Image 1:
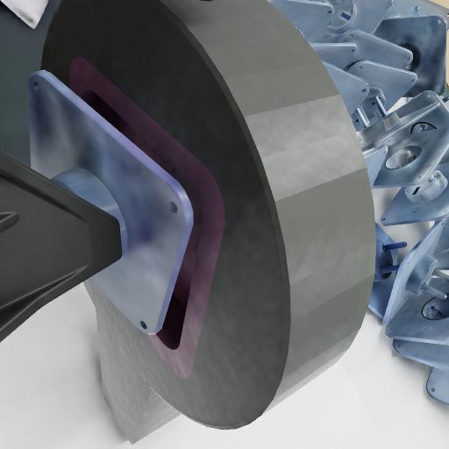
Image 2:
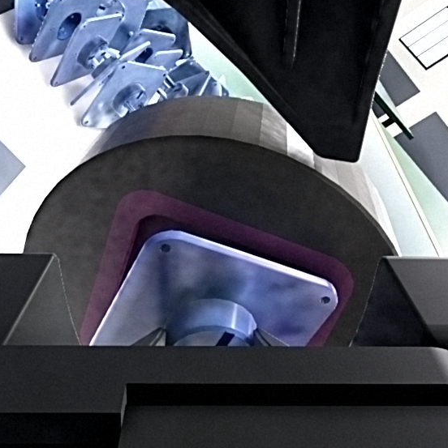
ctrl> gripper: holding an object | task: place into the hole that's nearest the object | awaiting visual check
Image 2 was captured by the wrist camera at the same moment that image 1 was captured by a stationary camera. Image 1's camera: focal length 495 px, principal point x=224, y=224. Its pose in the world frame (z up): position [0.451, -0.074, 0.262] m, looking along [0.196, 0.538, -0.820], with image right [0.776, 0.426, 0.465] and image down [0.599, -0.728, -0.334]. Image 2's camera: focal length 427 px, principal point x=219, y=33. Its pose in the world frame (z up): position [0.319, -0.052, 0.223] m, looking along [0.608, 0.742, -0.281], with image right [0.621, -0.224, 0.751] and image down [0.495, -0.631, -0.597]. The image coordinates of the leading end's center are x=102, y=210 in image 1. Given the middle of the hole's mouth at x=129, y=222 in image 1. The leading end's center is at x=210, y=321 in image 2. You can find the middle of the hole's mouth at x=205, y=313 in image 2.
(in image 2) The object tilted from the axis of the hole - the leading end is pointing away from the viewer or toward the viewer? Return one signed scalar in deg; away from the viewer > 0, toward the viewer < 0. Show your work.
If it were straight, the object would be seen about 51° from end-on
It's seen about 55° from end-on
Its rear end leans 55 - 51 = 4° away from the viewer, so its leading end points toward the viewer
Answer: -4
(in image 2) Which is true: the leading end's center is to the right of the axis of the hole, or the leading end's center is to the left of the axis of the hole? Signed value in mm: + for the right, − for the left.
1.9
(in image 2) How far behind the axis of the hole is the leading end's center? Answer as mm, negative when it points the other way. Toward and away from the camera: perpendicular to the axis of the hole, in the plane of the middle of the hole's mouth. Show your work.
Image 2: leading end at x=210, y=321, hole at x=205, y=313
Image 1: leading end at x=102, y=210, hole at x=129, y=222
Let g be the gap along the axis, d the offset away from image 2's camera, and s the offset to the right in image 2
s ≈ 1.9 mm
In image 2 it looks 1.8 mm out along the axis: 0.77 g + 0.64 d = 1.8
In image 1 it looks -6.0 mm across the axis (down is positive): 0.81 d + 0.59 s = -6.0
Solving: g = 9.6 mm, d = -8.8 mm
Answer: -8.8
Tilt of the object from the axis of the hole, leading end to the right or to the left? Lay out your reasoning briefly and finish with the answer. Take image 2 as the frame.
Leading end at x=210, y=321
10 mm back along its center line: x=210, y=353
If it were straight, that would be at x=204, y=351
The difference has a component of 5.9 px to the right
At about 3.28 px/mm, that's 5.9 / 3.28 = 1.8 mm
Its rear end leans asin(1.8 / 10) = 10° that way, so its leading end points to the left
Answer: Left
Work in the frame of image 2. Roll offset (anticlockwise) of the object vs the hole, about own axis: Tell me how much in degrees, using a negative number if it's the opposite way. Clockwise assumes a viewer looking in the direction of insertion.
-8
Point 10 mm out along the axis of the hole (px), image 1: x=100, y=232
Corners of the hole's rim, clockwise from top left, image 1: x=79, y=78, x=207, y=198, x=176, y=361, x=82, y=237
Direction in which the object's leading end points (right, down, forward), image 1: [0.65, -0.43, 0.62]
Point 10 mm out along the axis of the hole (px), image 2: x=200, y=340
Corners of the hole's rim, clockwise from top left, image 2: x=140, y=206, x=332, y=278, x=264, y=409, x=97, y=344
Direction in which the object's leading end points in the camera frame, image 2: [-0.03, -0.36, 0.93]
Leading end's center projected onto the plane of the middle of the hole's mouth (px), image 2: x=214, y=296
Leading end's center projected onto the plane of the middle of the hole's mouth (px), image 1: x=131, y=201
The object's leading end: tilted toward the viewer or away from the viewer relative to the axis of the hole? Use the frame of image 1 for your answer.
Away
